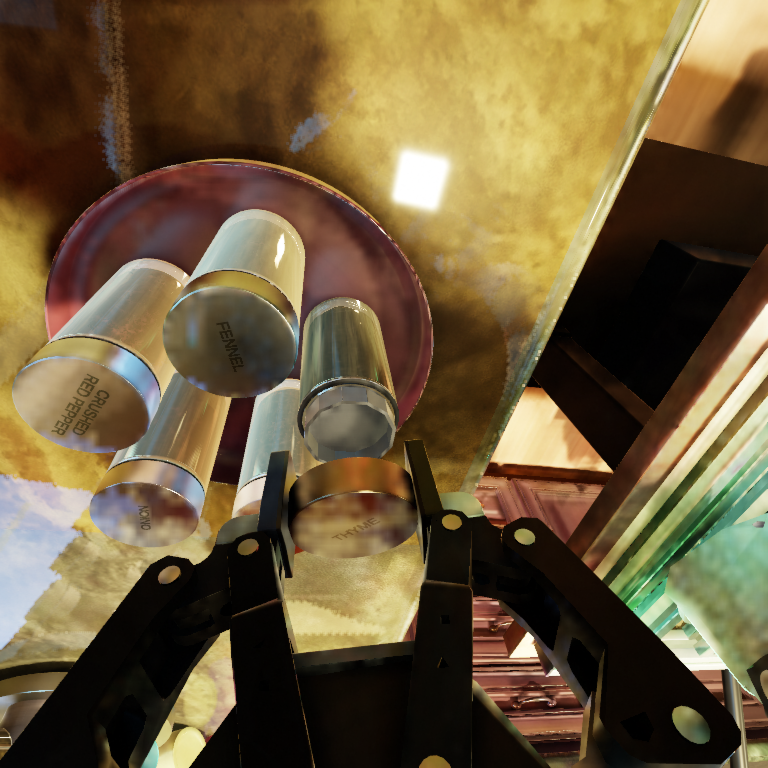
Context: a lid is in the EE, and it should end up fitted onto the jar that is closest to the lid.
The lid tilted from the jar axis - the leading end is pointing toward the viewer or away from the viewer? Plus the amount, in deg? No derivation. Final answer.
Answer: Toward, 9°
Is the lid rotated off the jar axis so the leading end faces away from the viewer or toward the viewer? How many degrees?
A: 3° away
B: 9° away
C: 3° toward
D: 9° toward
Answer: D
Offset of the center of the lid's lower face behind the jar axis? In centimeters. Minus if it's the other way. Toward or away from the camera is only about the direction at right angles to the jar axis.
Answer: -0.24
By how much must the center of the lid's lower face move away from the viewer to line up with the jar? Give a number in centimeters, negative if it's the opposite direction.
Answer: 0.24
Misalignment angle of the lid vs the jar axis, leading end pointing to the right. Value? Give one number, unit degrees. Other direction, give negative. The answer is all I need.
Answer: -1
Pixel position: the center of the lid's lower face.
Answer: [352, 494]
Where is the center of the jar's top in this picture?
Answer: [350, 436]
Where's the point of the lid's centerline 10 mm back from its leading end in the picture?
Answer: [354, 521]
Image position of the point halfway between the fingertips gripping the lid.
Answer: [351, 464]
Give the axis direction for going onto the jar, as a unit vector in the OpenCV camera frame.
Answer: [-0.11, -0.58, 0.81]
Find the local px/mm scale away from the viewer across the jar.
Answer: 1.8
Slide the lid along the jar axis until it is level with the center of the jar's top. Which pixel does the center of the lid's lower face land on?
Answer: [348, 432]
